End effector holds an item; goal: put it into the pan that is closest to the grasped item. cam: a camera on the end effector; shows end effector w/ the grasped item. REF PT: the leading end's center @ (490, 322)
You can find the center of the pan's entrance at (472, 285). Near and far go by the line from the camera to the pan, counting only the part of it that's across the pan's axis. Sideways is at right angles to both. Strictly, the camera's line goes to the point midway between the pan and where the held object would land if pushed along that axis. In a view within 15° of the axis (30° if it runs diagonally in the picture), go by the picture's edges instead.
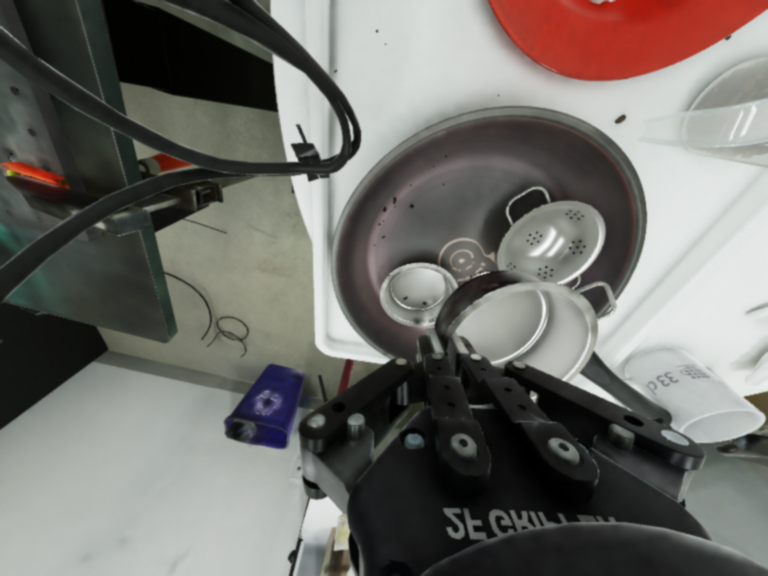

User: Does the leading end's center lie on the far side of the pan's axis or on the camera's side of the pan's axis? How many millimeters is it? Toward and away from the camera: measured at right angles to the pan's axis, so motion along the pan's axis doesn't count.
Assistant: 18.0 mm to the camera's side
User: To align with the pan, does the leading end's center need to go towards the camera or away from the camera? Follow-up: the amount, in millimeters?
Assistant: 18.0 mm away
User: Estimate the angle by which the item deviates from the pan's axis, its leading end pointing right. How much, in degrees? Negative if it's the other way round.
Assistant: -10
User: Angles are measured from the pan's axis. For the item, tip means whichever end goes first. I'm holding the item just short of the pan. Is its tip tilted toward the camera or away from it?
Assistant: Away from the camera.
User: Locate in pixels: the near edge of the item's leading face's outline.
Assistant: (471, 278)
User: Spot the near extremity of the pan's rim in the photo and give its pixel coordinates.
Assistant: (411, 145)
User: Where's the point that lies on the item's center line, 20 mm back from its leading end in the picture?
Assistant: (503, 338)
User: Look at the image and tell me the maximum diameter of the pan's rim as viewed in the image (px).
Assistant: 312
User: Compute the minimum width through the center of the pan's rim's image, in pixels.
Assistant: 244
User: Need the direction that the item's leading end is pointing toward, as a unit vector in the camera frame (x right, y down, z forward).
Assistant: [-0.03, -0.42, 0.91]
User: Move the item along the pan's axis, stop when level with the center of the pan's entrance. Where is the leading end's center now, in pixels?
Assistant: (468, 271)
